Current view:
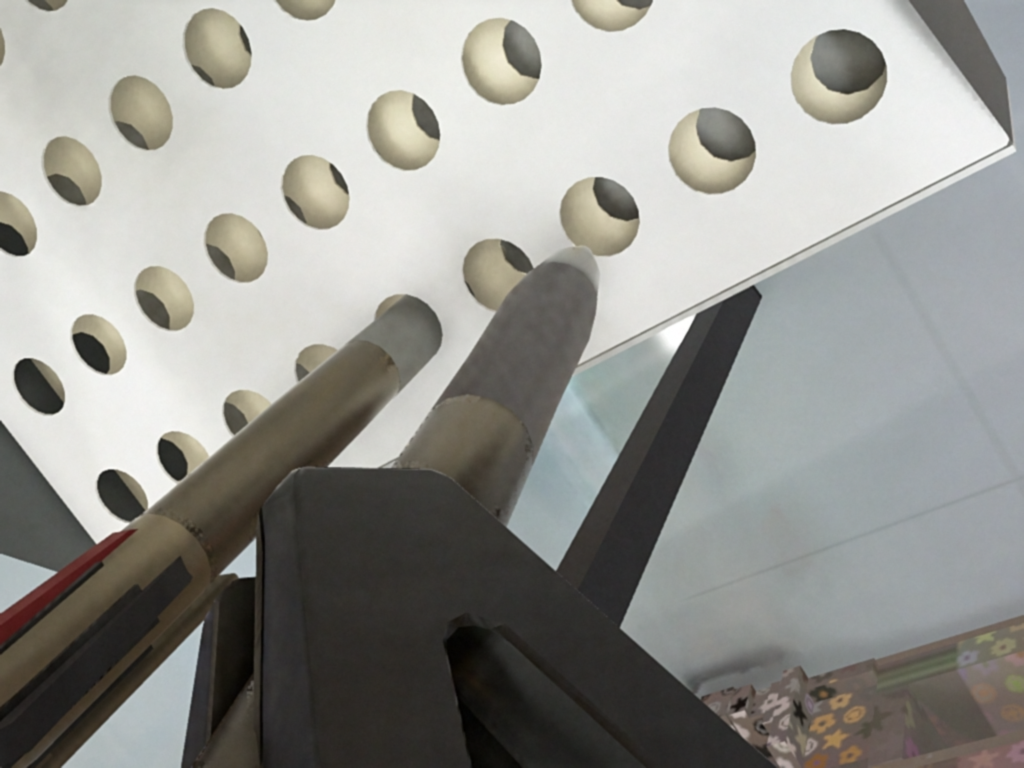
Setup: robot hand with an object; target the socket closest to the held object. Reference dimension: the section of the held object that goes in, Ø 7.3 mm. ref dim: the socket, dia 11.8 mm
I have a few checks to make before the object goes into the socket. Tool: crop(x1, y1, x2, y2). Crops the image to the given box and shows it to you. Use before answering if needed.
crop(430, 150, 700, 420)
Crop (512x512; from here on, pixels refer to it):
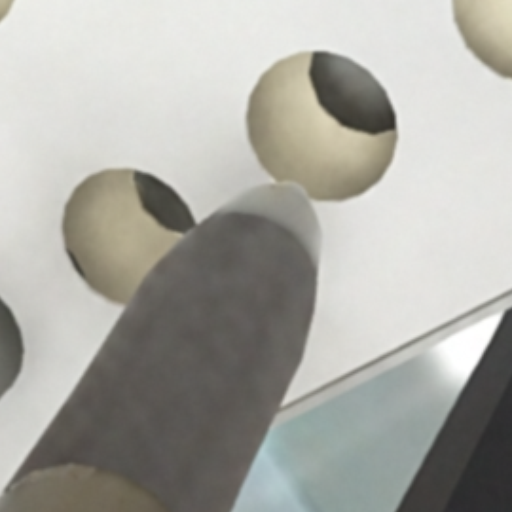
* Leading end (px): (290, 197)
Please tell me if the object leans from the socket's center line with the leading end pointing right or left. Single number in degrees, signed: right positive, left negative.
-5
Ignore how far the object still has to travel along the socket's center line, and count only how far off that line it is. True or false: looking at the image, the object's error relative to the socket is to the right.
True
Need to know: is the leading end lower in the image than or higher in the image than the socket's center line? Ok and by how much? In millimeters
Higher, 0.5 mm
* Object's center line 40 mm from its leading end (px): (140, 467)
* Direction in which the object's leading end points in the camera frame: [0.25, -0.45, 0.86]
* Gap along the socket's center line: 16.9 mm
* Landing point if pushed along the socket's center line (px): (354, 124)
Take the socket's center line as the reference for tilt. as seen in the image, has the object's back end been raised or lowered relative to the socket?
it's been lowered.
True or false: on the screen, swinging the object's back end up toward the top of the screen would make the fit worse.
False
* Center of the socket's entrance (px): (320, 128)
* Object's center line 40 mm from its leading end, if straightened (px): (76, 439)
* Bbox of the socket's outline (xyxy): [245, 51, 396, 203]
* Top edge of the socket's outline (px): (323, 50)
